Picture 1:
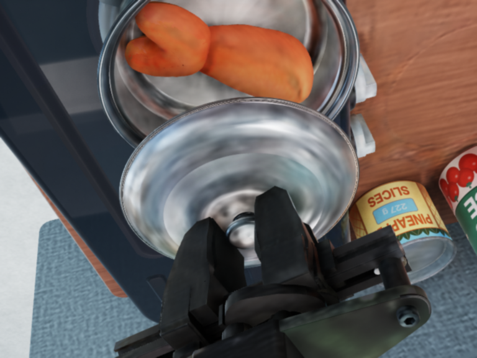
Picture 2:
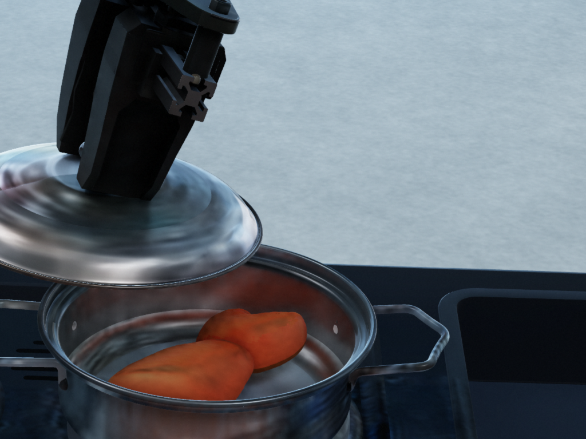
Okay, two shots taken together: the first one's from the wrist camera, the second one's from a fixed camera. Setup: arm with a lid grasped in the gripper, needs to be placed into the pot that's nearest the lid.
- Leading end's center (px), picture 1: (241, 191)
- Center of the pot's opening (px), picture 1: (232, 84)
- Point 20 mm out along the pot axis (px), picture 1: (241, 120)
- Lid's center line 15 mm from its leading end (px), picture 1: (245, 220)
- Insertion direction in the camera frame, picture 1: [-0.17, -0.75, 0.64]
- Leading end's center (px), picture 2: (102, 219)
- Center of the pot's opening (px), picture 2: (208, 314)
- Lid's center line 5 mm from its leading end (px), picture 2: (104, 204)
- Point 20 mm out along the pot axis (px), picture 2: (209, 255)
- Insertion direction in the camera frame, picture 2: [-0.04, 0.90, 0.44]
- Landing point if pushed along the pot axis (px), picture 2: (103, 298)
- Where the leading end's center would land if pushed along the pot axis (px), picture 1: (230, 144)

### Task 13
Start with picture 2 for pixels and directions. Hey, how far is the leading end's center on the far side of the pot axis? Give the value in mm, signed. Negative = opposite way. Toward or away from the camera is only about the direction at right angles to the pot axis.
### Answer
9.7

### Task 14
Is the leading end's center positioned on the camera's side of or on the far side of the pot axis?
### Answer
Far side

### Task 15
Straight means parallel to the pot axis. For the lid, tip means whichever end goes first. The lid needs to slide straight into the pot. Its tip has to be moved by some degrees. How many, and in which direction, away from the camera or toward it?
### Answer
2 degrees, away from the camera.

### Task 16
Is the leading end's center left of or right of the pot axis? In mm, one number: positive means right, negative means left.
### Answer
-31.4

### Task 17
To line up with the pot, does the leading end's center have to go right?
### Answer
Yes

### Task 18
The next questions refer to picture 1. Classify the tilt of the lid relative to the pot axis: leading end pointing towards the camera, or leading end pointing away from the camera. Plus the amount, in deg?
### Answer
5° away

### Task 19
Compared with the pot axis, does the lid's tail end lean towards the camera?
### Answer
Yes
